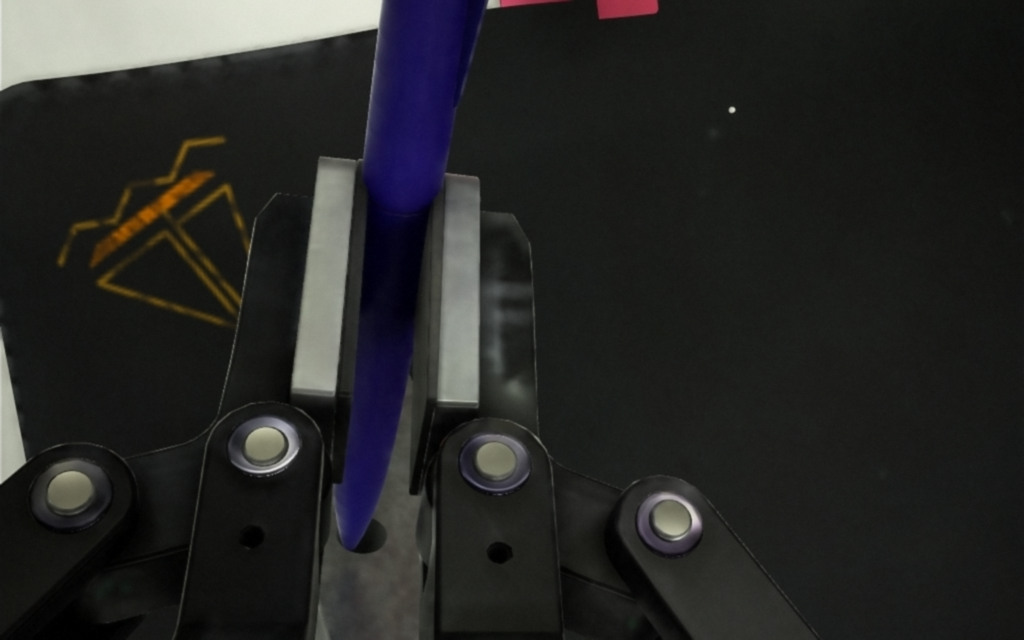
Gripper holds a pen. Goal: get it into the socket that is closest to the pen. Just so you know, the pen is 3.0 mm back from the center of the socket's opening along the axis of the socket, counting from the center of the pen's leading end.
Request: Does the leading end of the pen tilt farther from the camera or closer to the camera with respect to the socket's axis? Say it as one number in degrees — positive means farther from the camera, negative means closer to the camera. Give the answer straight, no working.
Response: 12.8
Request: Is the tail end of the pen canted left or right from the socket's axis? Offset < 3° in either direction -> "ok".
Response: ok
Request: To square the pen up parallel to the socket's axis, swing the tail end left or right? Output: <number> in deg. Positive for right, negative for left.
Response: 0.0
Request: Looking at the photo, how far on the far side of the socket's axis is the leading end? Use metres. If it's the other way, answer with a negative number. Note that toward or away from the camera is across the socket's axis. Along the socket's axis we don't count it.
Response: -0.0058
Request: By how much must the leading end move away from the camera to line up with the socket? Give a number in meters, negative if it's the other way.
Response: 0.0058
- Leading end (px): (349, 544)
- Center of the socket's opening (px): (361, 534)
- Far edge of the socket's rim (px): (364, 516)
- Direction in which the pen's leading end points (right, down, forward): [-0.18, 0.67, 0.72]
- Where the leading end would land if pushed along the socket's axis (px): (347, 555)
